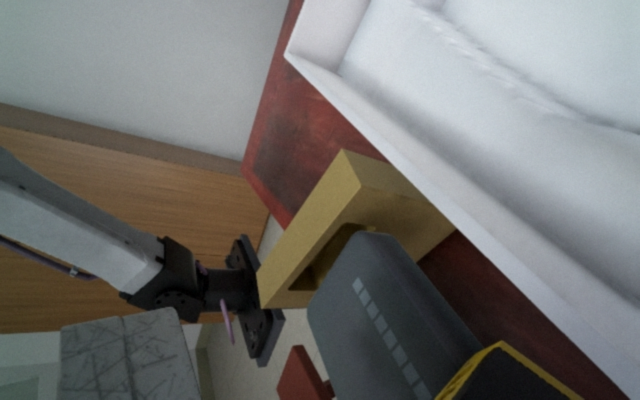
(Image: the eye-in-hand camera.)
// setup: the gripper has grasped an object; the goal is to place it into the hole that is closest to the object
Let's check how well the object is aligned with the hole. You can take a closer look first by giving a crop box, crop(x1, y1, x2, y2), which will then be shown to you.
crop(200, 70, 530, 400)
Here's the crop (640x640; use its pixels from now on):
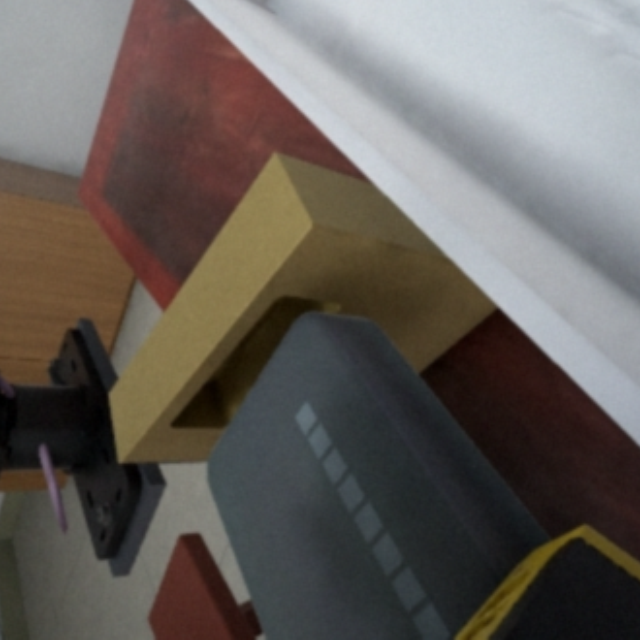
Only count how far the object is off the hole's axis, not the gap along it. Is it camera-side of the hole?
Yes.
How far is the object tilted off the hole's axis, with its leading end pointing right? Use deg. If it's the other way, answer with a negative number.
-8
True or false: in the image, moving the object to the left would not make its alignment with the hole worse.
True
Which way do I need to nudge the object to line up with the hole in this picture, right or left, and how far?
Left, 6.2 mm
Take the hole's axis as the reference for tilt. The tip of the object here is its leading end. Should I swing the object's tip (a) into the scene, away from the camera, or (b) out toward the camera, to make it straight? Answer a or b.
b
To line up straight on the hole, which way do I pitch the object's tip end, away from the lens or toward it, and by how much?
Toward the lens, 7°
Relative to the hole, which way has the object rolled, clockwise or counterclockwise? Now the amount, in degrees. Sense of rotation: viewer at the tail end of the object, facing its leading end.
counterclockwise, 1 deg
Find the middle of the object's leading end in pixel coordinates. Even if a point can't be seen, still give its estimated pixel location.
(277, 390)
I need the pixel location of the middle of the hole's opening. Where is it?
(249, 371)
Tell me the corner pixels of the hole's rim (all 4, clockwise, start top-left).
(279, 294), (344, 305), (226, 428), (166, 428)
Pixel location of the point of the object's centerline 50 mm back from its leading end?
(367, 553)
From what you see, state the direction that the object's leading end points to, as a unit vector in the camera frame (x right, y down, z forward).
[-0.36, -0.59, 0.72]
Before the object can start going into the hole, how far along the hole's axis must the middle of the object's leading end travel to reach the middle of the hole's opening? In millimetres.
10.8 mm
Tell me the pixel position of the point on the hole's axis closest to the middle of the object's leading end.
(259, 401)
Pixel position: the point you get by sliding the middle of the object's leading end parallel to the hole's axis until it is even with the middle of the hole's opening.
(266, 359)
